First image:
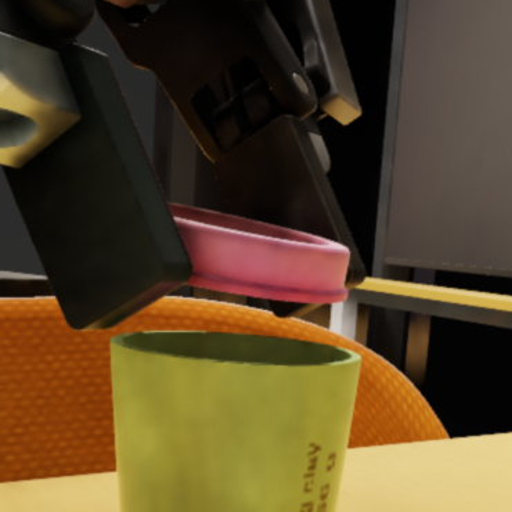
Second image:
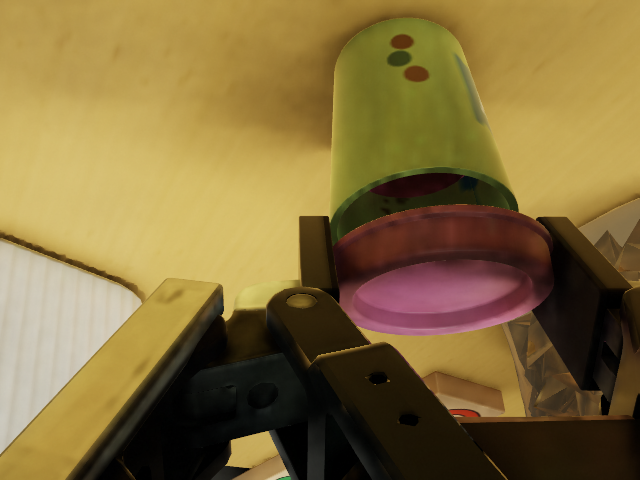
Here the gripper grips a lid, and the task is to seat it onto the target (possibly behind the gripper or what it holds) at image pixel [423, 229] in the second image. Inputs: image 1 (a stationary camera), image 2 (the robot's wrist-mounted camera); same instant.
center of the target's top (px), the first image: (240, 346)
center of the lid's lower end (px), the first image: (216, 271)
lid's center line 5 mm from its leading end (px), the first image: (221, 244)
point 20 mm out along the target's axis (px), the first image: (247, 236)
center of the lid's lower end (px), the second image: (436, 259)
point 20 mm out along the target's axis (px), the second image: (434, 302)
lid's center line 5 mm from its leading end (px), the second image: (439, 280)
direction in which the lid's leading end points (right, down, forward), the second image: [-0.03, -0.89, 0.46]
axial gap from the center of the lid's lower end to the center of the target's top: 13 mm
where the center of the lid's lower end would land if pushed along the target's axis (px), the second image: (429, 211)
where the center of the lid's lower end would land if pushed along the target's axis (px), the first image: (213, 341)
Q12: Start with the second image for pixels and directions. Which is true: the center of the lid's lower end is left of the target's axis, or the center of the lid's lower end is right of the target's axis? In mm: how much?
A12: right, 2 mm
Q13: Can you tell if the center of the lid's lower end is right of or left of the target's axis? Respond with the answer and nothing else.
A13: right
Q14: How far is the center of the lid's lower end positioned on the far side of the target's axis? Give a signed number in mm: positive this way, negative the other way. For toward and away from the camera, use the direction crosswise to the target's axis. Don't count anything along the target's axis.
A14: -6
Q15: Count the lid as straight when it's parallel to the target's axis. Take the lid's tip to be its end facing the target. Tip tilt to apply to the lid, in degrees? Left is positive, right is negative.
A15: +2°
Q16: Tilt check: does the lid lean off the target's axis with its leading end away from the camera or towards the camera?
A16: towards
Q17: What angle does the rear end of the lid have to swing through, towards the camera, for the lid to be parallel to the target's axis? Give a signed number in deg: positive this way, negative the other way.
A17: 8
